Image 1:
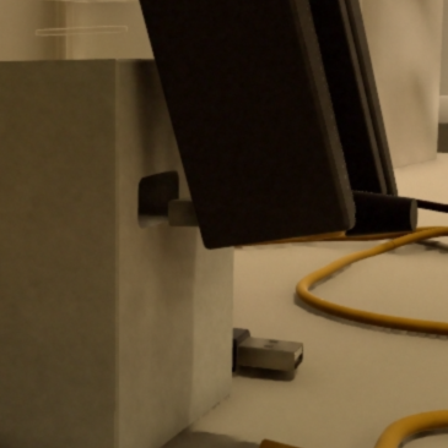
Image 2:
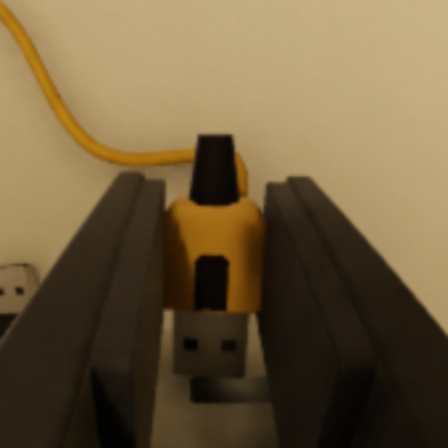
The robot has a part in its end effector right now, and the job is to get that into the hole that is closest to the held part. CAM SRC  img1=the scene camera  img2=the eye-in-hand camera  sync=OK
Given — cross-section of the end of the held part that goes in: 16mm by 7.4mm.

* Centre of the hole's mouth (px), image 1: (159, 198)
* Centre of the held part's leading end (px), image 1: (182, 210)
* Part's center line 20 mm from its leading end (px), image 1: (293, 212)
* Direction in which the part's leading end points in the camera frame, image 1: [-0.81, -0.01, 0.59]
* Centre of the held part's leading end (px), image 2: (209, 370)
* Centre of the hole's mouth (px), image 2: (240, 389)
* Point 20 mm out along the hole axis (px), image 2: (243, 275)
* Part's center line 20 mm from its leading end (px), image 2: (213, 259)
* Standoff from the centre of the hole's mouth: 2.2 mm
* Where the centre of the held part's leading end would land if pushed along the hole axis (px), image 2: (209, 381)
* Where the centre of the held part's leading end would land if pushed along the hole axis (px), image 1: (171, 209)

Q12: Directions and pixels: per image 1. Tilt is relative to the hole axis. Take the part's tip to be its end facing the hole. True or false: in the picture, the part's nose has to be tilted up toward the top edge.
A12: True

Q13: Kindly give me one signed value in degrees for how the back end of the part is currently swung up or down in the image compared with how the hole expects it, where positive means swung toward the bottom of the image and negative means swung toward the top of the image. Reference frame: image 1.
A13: -3°

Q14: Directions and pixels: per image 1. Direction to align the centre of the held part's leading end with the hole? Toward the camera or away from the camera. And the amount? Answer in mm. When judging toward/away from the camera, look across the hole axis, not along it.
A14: 5.6 mm toward

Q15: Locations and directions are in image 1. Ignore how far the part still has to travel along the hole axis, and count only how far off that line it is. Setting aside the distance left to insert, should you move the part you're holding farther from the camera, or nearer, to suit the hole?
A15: Nearer

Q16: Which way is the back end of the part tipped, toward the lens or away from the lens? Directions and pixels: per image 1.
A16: Toward the lens

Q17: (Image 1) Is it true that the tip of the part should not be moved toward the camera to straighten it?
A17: No

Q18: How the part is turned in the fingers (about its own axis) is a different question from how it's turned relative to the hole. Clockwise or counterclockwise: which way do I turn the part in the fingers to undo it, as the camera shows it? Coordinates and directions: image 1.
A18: counterclockwise

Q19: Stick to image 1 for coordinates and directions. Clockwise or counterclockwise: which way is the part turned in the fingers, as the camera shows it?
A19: clockwise
